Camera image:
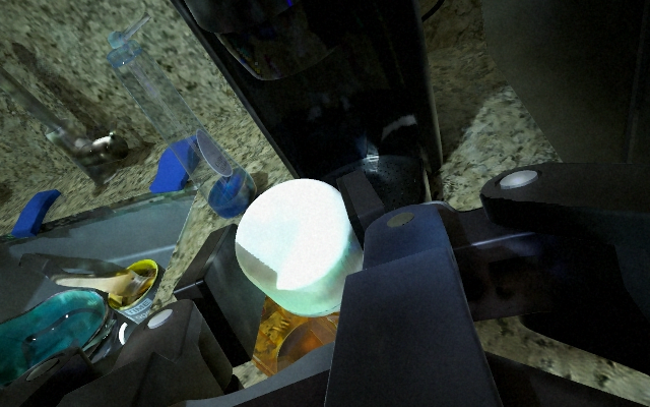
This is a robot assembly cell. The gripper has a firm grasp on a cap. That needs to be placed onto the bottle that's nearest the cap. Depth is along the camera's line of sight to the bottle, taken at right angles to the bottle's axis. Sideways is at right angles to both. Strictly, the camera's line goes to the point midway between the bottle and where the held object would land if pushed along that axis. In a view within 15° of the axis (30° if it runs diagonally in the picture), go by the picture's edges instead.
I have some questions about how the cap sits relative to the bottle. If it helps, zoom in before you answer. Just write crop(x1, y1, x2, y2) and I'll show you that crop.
crop(180, 127, 460, 407)
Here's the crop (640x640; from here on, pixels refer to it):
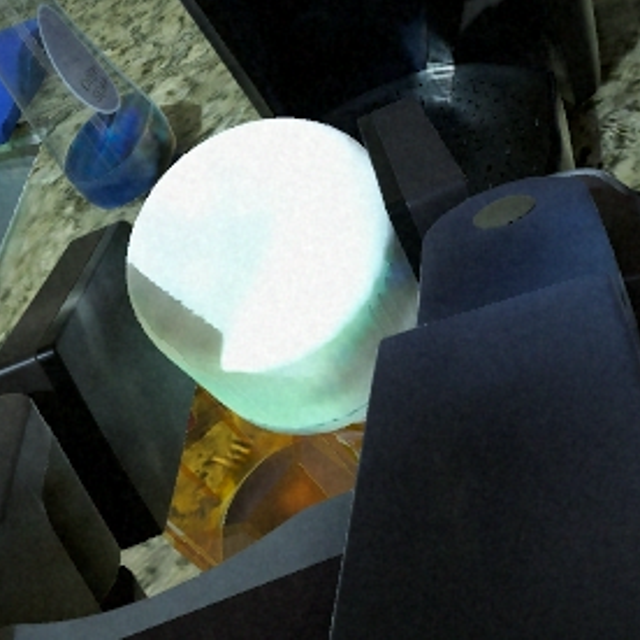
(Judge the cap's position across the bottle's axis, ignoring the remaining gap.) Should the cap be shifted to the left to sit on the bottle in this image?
Yes
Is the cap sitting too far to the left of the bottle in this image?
No
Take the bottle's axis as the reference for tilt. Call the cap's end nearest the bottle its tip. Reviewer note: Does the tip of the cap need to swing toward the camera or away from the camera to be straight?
The tip needs to swing 18° toward the camera.
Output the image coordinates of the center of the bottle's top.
(217, 448)
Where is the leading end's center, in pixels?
(313, 313)
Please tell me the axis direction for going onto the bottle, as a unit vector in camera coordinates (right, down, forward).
[0.38, 0.66, 0.65]
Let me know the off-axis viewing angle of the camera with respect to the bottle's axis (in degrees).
41 degrees
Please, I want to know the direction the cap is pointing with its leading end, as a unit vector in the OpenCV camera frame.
[0.22, 0.48, 0.85]
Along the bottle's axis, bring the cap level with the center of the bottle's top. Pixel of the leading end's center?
(342, 355)
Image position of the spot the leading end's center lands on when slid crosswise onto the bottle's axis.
(180, 411)
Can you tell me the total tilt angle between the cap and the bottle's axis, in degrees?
18 degrees
